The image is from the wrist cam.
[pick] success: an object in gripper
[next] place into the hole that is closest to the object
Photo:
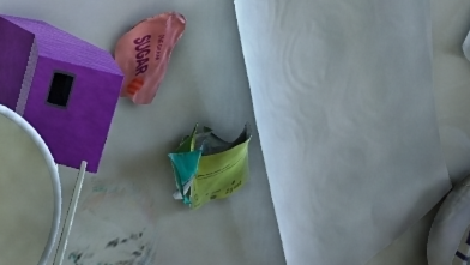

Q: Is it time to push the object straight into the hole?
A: Not yet. Tilt the object's back end 10° to the right and 5° away from the viewer, pivoting on its leading end. Turn it 4° clockwise, as seen from its back end. Then push it straight in.
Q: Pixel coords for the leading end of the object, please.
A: (82, 169)
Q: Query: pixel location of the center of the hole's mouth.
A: (60, 89)
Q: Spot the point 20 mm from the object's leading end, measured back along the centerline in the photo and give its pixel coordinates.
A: (74, 201)
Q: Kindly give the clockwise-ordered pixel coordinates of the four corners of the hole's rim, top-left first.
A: (54, 71), (74, 76), (65, 106), (46, 102)
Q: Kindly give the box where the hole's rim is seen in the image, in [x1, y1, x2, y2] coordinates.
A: [46, 71, 74, 106]
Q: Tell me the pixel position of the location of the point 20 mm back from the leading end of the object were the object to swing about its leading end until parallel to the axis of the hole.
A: (92, 205)
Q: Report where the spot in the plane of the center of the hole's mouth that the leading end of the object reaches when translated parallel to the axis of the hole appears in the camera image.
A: (60, 85)
